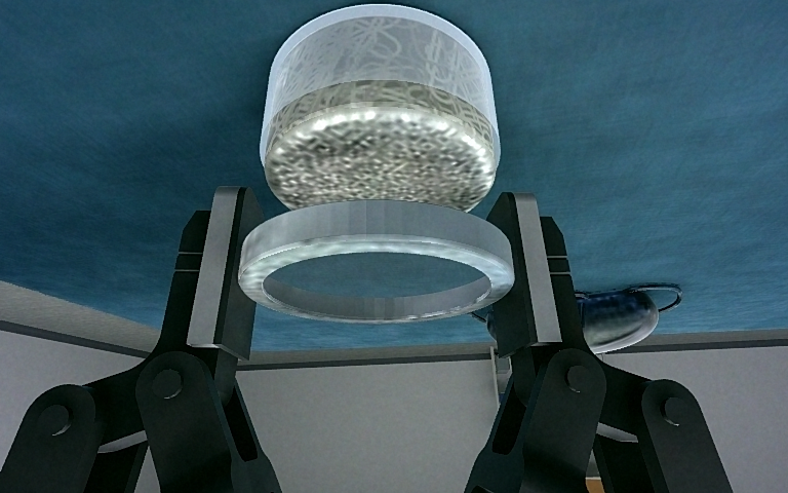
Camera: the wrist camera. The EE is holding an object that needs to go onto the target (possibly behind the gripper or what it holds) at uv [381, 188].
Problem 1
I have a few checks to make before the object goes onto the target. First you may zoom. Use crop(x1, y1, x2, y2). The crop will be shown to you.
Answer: crop(170, 0, 580, 410)
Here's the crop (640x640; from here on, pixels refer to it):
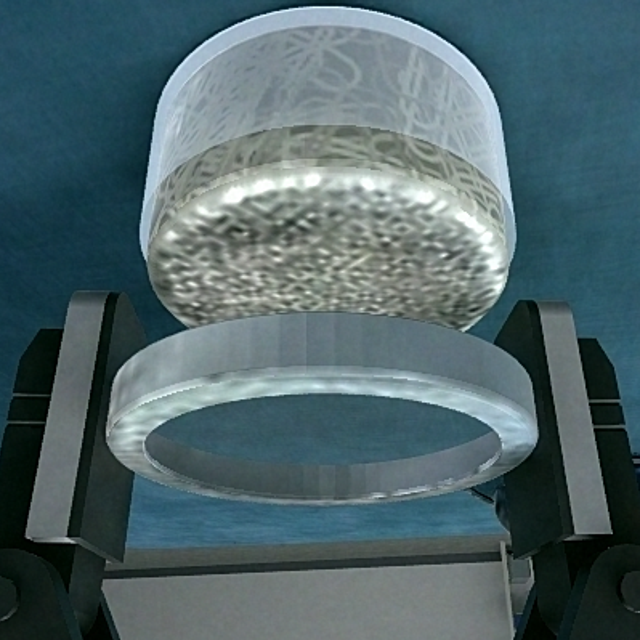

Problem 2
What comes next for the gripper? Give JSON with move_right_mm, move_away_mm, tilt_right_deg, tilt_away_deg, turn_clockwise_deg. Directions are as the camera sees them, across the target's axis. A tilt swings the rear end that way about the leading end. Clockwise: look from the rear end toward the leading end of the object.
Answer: {"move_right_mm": 0.7, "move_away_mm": -5.1, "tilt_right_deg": 0, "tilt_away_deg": 0, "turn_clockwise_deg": 0}
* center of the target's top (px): (329, 294)
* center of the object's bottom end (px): (324, 410)
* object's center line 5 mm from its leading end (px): (324, 441)
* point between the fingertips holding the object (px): (324, 329)
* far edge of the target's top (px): (329, 369)
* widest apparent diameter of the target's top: 364 px
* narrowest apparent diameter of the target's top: 196 px
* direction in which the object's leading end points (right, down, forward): [-0.02, -0.92, 0.39]
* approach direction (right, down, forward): [-0.01, -0.92, 0.40]
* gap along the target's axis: 18 mm
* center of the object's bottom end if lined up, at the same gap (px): (329, 397)
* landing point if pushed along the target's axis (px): (325, 310)
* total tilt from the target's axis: 0°
